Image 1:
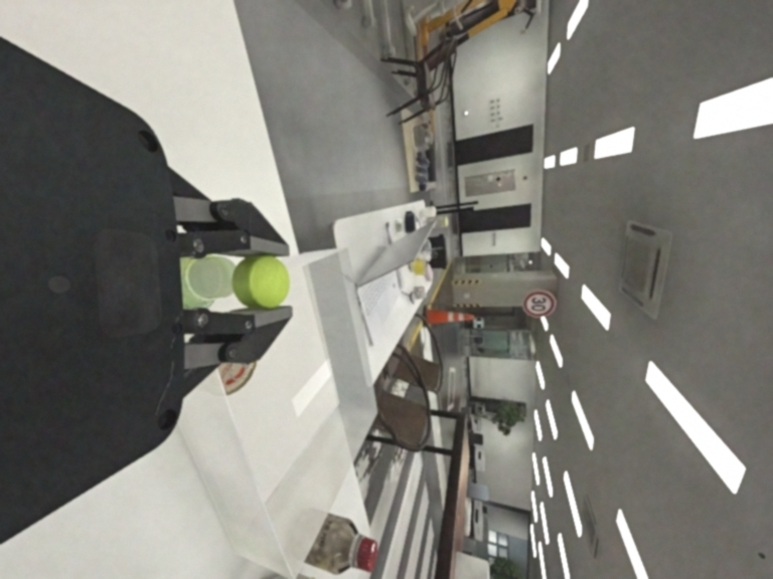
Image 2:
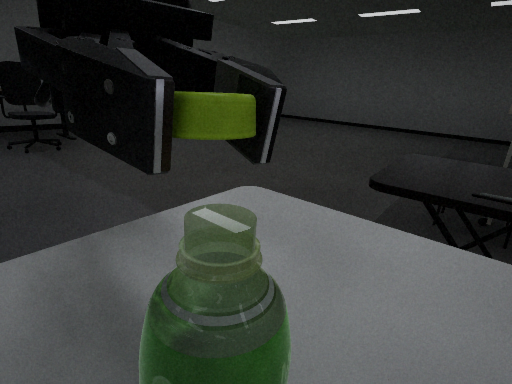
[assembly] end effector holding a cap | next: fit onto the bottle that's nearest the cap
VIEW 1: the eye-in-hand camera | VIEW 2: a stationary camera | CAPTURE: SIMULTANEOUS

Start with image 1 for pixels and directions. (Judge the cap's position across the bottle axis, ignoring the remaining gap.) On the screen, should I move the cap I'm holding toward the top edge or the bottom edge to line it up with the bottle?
top
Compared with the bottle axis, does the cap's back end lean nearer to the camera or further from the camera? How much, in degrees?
Nearer, 3°
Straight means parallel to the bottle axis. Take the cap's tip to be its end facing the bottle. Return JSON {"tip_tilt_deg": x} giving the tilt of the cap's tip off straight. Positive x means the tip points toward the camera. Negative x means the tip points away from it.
{"tip_tilt_deg": -3}
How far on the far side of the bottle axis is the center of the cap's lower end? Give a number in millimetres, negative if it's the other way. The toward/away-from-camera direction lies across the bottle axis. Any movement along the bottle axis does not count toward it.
-2.0
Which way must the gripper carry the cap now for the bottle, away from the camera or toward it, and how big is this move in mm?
Away from the camera, 2.0 mm.
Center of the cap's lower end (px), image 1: (256, 282)
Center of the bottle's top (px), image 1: (221, 277)
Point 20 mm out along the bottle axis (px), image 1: (246, 275)
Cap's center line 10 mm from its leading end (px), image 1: (268, 282)
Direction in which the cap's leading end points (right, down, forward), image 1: [-0.91, 0.02, 0.40]
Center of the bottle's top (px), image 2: (221, 217)
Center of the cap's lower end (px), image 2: (208, 133)
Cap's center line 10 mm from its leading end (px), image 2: (208, 100)
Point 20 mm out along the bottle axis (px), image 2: (222, 162)
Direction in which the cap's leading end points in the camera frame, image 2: [-0.03, 0.95, 0.30]
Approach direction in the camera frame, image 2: [-0.07, 0.94, 0.33]
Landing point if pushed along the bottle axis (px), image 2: (207, 217)
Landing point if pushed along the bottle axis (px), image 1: (219, 284)
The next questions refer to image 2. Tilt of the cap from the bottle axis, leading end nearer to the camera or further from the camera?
Nearer
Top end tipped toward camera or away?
away
